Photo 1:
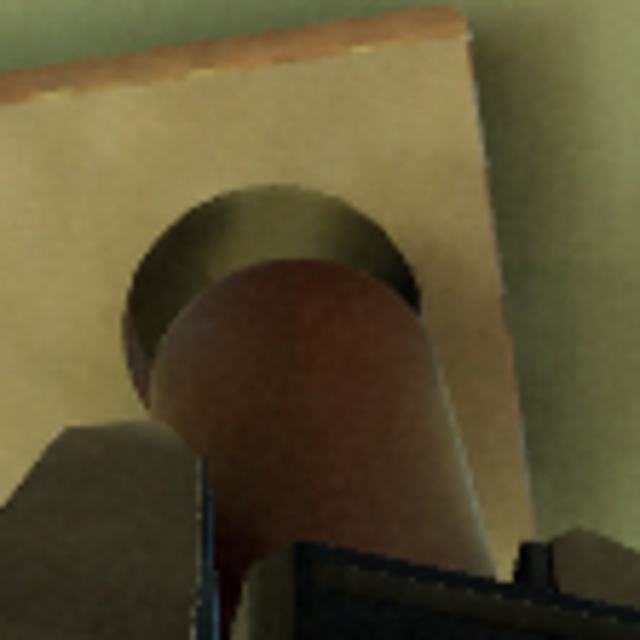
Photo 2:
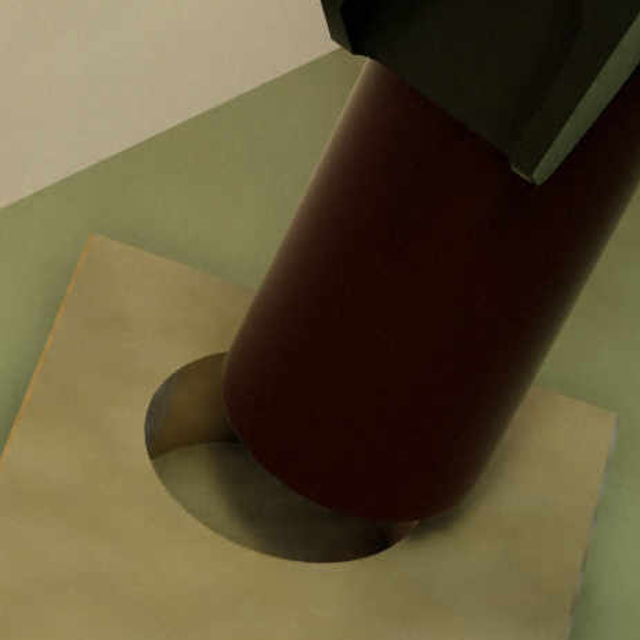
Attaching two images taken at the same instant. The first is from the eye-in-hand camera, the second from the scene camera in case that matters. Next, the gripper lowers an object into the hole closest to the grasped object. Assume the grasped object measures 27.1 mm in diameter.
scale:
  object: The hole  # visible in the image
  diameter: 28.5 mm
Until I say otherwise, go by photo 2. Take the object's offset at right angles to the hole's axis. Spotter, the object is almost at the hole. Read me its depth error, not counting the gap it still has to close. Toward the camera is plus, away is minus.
-1.5 mm

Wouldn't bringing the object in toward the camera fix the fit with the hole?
Yes

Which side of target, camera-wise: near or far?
Far.

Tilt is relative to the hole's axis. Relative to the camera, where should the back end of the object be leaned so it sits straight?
Toward the camera

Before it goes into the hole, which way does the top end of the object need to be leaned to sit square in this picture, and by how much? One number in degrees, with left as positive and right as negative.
5°

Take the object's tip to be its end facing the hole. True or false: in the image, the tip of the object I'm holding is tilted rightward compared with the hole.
False

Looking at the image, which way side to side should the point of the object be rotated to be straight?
Right

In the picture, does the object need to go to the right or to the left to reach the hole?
It needs to go to the left.

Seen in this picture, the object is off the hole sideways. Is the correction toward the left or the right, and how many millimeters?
Toward the left, 4.6 mm

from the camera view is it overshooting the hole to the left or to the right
to the right
